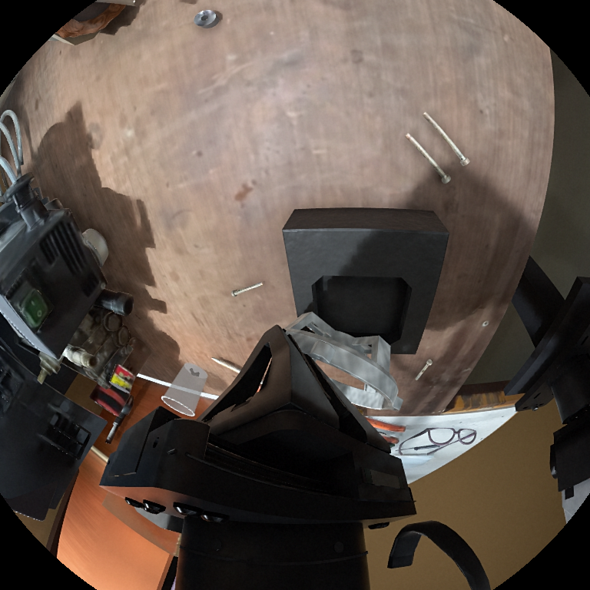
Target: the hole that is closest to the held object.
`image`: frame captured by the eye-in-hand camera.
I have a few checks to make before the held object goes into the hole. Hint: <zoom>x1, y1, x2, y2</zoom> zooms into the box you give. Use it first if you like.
<zoom>210, 210, 430, 430</zoom>
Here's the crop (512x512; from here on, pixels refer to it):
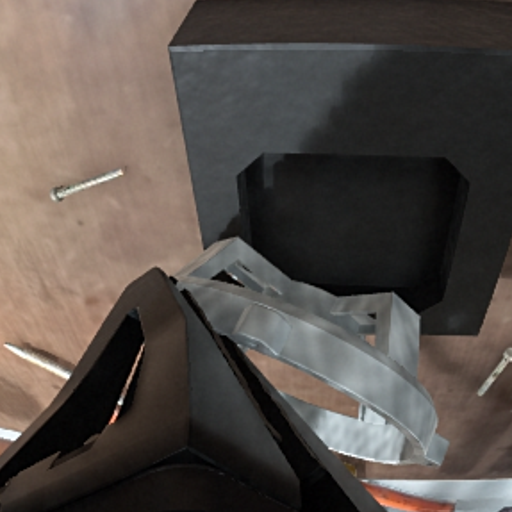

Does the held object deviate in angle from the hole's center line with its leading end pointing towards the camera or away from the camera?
towards

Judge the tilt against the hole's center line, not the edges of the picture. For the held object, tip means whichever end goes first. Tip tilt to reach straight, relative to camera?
16° away from the camera.

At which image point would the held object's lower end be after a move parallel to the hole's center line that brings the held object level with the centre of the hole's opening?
(320, 250)

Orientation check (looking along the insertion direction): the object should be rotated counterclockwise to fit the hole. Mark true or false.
True

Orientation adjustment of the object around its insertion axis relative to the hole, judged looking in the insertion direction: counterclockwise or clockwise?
counterclockwise

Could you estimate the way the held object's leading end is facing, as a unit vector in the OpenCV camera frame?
[0.48, -0.77, 0.43]

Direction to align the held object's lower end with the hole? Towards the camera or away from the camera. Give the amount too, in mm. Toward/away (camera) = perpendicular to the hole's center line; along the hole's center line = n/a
towards, 3.4 mm

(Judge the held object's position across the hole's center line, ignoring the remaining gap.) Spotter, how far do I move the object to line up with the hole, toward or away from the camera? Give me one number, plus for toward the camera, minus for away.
+3.4 mm

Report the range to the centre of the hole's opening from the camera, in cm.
18.0 cm

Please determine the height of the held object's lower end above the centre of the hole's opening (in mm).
24.6 mm

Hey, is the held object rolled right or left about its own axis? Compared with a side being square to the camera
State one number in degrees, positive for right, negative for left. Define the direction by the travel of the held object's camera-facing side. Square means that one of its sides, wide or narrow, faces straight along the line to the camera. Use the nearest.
-11

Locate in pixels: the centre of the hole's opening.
(350, 244)

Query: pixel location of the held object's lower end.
(315, 310)

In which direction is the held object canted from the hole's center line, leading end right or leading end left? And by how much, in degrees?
right, 19 degrees

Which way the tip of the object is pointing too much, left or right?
It points too much to the right.

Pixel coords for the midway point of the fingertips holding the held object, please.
(164, 298)
